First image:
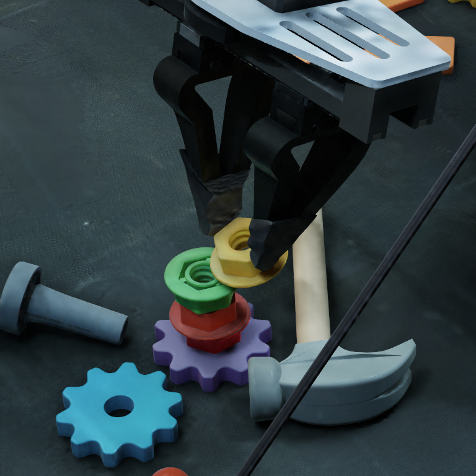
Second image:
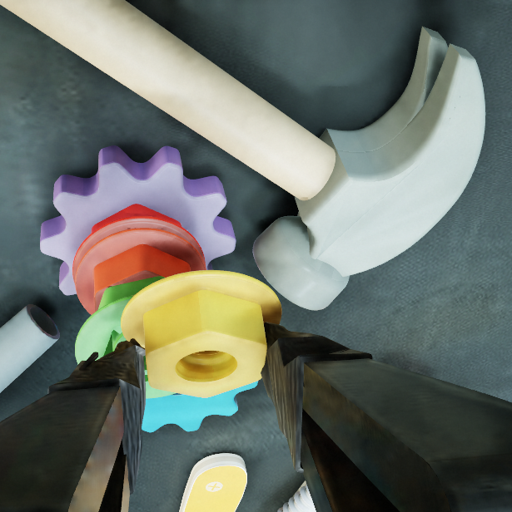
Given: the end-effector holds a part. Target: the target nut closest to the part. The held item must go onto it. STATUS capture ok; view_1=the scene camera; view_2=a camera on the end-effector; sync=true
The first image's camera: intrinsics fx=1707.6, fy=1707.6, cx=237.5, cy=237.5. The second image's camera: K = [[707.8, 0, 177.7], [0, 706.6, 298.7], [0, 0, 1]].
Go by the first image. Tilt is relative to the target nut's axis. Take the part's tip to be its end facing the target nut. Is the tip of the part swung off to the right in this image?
Yes.
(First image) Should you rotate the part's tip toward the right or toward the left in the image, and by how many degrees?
Toward the left, 11°
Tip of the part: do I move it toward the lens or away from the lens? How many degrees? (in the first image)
Toward the lens, 6°
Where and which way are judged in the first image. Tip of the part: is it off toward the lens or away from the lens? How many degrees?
Away from the lens, 6°
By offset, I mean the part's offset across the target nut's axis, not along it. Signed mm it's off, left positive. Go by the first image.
-19.9 mm
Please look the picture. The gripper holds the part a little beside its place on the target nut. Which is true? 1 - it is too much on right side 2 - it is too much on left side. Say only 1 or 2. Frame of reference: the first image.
1
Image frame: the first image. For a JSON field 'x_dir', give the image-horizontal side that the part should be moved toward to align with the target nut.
left
